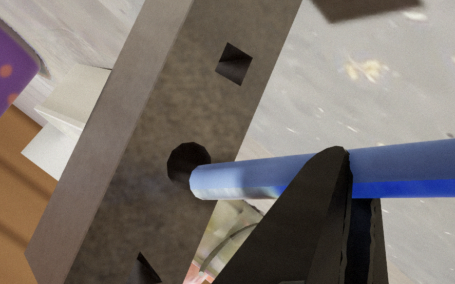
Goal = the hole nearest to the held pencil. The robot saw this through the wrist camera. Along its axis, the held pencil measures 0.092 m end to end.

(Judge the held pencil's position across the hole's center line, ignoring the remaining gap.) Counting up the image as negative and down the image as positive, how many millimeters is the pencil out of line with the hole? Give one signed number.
+2.7 mm
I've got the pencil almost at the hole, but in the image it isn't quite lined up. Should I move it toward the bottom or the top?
top
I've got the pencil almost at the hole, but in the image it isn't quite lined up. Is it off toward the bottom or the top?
bottom
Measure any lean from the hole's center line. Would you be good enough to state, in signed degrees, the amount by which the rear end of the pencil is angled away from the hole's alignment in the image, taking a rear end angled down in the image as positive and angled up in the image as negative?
-12°
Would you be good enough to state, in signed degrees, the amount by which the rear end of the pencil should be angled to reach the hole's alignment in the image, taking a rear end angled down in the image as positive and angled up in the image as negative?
+12°
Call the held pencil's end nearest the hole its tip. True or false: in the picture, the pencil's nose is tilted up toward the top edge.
False
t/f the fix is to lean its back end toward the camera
true
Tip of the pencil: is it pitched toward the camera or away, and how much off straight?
Toward, 5°
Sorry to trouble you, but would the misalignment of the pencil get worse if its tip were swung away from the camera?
No
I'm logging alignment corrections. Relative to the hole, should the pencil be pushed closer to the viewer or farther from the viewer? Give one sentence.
It should be pushed closer to the viewer.
